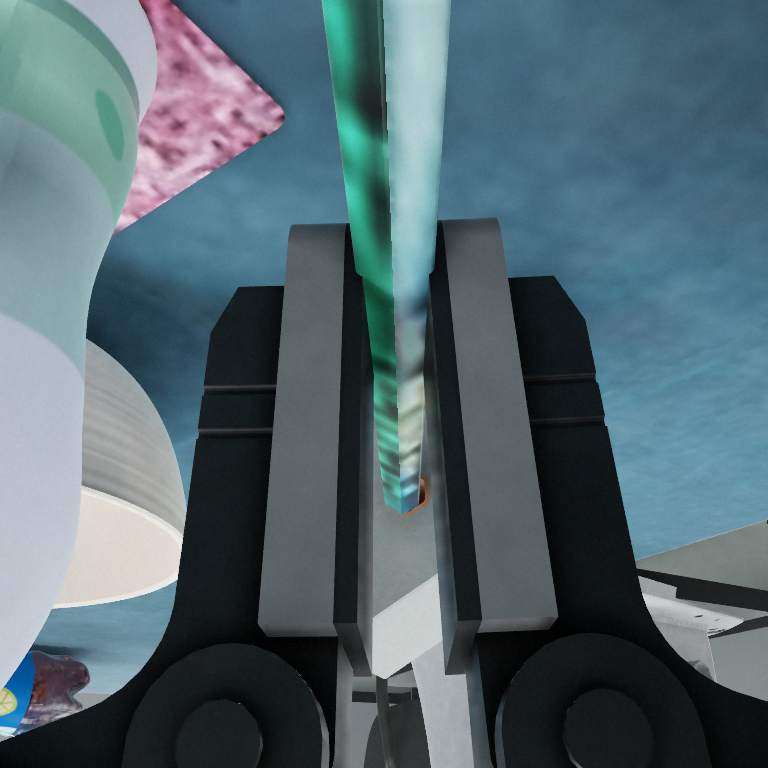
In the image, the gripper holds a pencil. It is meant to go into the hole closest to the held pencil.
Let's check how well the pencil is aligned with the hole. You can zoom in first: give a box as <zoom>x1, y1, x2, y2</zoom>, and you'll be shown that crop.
<zoom>320, 400, 470, 550</zoom>
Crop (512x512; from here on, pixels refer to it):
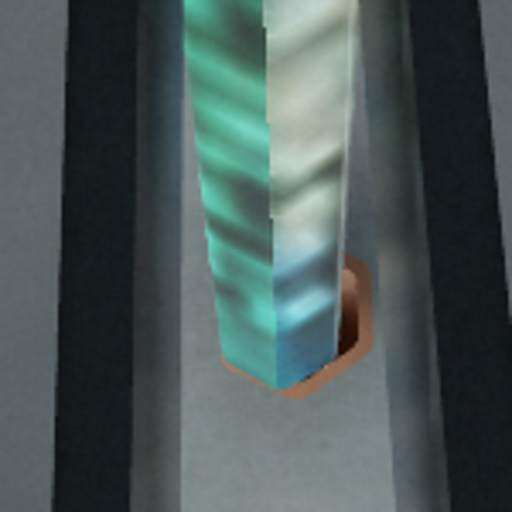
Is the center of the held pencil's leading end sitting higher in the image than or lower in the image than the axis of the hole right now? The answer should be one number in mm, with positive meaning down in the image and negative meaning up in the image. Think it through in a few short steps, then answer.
Leading end at (279, 328), hole at (295, 315)
Gap along the axis ≈ 3.4 mm
Pushed straight in, it lands at (294, 347)
Its miss has a component of 32.1 px down in the image
Scale that way ≈ 15.85 px/mm
Offset = 32.1 / 15.85 = 2.0 mm
Answer: 2.0
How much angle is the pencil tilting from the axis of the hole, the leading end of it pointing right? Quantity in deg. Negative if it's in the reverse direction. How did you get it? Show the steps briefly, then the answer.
Leading end at (279, 328)
30 mm back along its center line: (275, 185)
If it were straight, that would be at (118, 120)
The difference has a component of 151.0 px right
At about 19.99 px/mm, that's 151.0 / 19.99 = 7.6 mm
Its back end leans asin(7.6 / 30) = 15° that way, so its leading end points left
Answer: -15
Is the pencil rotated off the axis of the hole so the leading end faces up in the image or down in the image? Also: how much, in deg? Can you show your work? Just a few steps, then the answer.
Leading end at (279, 328)
30 mm back along its center line: (275, 185)
If it were straight, that would be at (118, 120)
The difference has a component of 72.6 px down in the image
At about 18.97 px/mm, that's 72.6 / 18.97 = 3.8 mm
Its back end leans asin(3.8 / 30) = 7° that way, so its leading end points up in the image
Answer: up, 7 degrees
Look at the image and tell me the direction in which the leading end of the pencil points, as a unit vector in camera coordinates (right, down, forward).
[0.03, 0.37, 0.93]
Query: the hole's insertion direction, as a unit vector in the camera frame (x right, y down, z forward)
[0.28, 0.46, 0.84]
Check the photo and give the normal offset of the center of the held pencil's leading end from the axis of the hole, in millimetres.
2.0 mm
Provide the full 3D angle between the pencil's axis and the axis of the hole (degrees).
16 degrees
